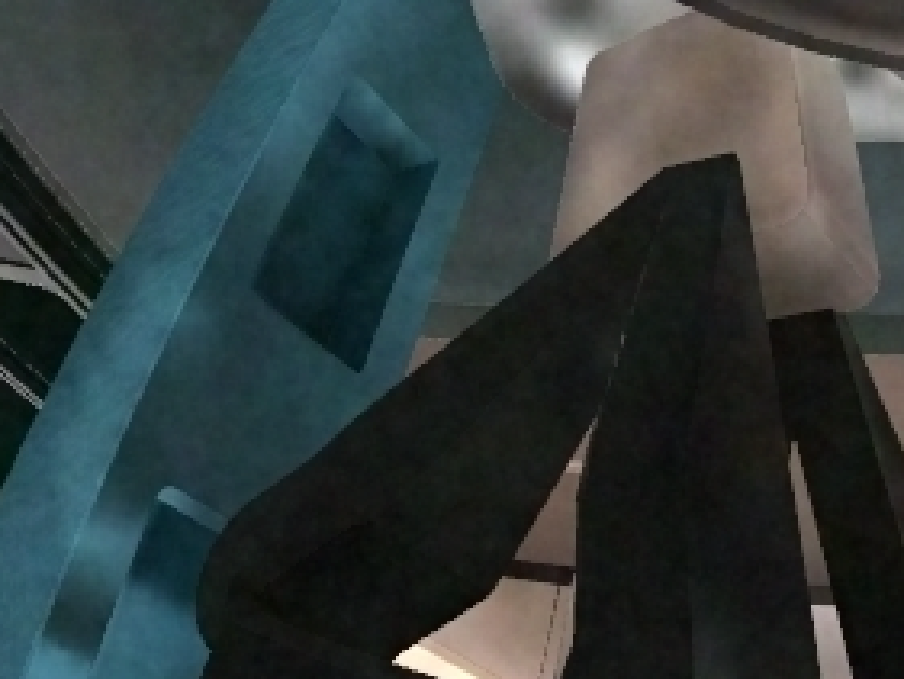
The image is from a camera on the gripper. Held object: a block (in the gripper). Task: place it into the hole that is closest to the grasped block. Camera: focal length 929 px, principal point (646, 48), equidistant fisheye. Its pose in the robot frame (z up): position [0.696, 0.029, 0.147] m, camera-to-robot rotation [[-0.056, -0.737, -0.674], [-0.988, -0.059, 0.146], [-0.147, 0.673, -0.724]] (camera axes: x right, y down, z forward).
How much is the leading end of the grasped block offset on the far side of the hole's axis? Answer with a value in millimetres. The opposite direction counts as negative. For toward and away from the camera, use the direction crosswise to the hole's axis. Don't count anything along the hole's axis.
12.4
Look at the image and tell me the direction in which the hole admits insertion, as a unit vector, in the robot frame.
[-0.46, 0.89, 0.00]
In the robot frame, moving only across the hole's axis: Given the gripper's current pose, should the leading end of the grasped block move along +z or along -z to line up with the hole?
+z
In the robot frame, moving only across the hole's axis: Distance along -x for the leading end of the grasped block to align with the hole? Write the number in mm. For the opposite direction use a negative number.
-11.9
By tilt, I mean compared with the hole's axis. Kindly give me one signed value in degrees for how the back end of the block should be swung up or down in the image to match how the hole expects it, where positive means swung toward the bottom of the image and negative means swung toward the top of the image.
+4°
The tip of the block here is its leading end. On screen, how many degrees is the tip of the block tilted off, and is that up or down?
4°, down
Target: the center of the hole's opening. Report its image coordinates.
(354, 216)
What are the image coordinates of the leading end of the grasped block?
(607, 197)
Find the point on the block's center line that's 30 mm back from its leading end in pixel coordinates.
(791, 135)
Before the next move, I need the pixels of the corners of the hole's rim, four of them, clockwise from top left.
(354, 69), (440, 160), (360, 375), (247, 288)
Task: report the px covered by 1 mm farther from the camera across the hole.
4.4
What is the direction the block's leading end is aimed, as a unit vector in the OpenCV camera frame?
[-0.83, 0.34, 0.43]
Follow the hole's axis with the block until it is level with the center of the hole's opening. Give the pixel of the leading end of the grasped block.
(414, 243)
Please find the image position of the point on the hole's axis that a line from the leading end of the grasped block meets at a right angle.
(550, 164)
